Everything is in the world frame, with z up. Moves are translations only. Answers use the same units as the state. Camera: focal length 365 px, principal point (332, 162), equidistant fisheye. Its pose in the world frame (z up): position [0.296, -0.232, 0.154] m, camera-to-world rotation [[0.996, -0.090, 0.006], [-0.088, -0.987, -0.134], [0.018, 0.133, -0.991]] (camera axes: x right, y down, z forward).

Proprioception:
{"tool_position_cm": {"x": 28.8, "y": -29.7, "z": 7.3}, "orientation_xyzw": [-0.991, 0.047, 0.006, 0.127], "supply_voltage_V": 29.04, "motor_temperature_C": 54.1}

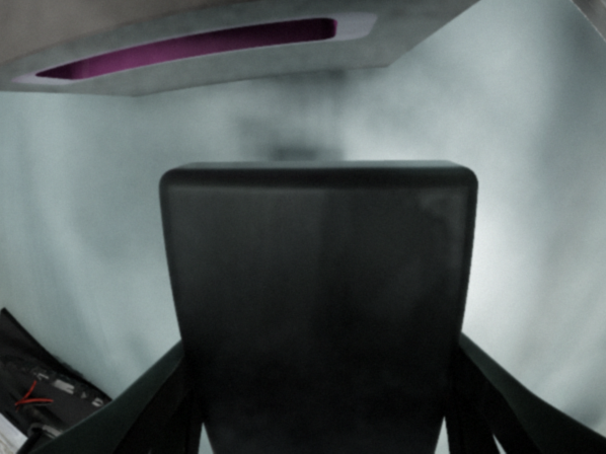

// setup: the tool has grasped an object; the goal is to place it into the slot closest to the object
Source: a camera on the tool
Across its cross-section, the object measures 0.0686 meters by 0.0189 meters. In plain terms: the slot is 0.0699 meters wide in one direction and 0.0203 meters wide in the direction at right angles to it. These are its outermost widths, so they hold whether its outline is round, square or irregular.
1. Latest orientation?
[-0.991, 0.047, 0.006, 0.127]
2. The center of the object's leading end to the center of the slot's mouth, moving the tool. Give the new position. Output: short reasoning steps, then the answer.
Now at {"x": 28.8, "y": -29.7, "z": 7.3}
Move by {"x": -2.9, "y": 2.8, "z": 0.4}
x: 28.8 - 2.9 = 25.9
y: -29.7 + 2.8 = -26.9
z: 7.3 + 0.4 = 7.7
So: {"x": 25.9, "y": -26.9, "z": 7.7}
